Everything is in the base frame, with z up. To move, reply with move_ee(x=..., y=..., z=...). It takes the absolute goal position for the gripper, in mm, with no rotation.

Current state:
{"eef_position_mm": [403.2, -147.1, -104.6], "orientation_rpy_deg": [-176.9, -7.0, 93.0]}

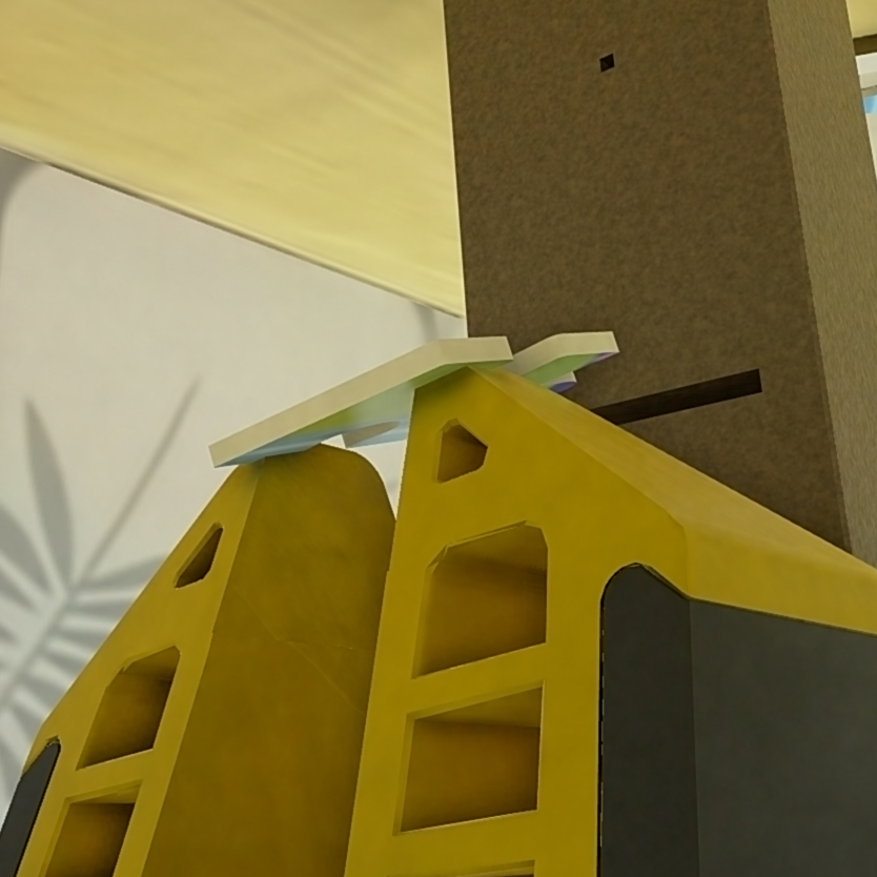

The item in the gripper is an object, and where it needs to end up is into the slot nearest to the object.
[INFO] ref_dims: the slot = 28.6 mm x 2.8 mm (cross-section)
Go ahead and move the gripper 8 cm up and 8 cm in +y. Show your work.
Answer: Now at [403.2, -147.1, -104.6]
Move by [0.0, 80.0, 80.0]
x: 403.2 + 0.0 = 403.2
y: -147.1 + 80.0 = -67.1
z: -104.6 + 80.0 = -24.6
Answer: move_ee(x=403.2, y=-67.1, z=-24.6)
